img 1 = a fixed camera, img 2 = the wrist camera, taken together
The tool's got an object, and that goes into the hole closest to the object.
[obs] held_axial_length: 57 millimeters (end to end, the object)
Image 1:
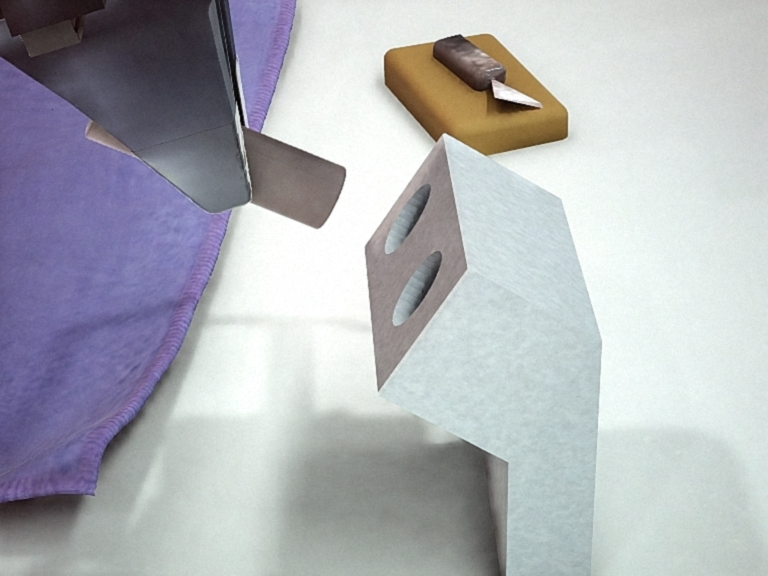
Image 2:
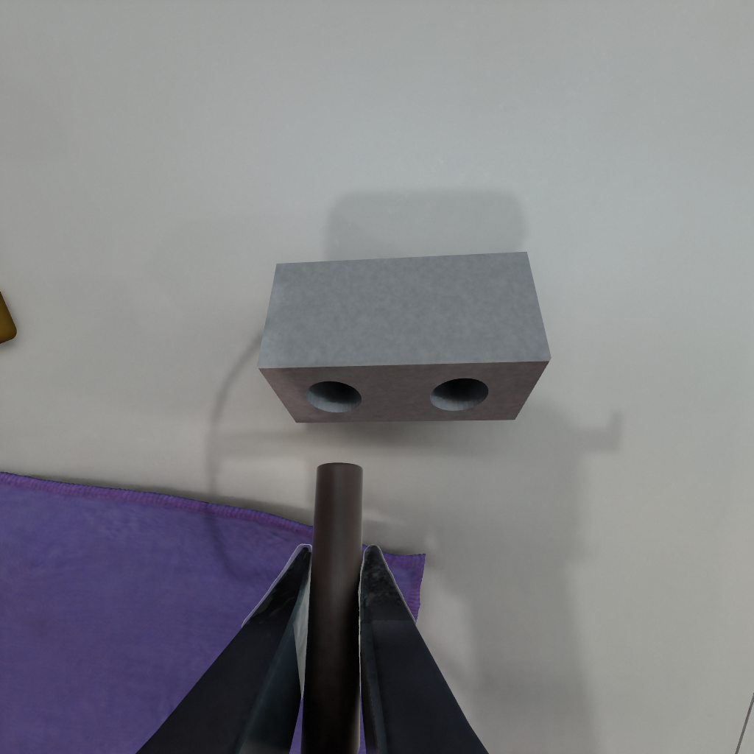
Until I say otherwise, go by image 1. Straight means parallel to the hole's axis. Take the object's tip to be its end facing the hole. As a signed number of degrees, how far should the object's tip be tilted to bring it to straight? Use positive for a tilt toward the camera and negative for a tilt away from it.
-2.1°
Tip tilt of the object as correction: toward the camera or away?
As correction, the tip should be tilted 2.1° away from the camera.
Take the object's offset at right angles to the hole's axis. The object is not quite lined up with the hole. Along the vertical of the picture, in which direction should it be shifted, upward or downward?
Upward
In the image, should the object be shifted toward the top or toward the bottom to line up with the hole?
Toward the top
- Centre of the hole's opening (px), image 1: (407, 218)
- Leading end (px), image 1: (332, 199)
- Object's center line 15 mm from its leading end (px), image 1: (272, 175)
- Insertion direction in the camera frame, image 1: [0.84, 0.45, 0.29]
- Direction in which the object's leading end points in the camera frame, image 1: [0.90, 0.35, 0.25]
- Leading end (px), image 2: (340, 467)
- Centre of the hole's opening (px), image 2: (333, 398)
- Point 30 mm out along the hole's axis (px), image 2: (324, 512)
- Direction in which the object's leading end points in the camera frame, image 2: [0.00, -0.93, 0.37]
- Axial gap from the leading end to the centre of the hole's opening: 18.2 mm
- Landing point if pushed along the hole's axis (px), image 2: (344, 403)
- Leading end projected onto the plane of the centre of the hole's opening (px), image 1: (399, 235)
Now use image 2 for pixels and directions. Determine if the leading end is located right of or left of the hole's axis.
Right
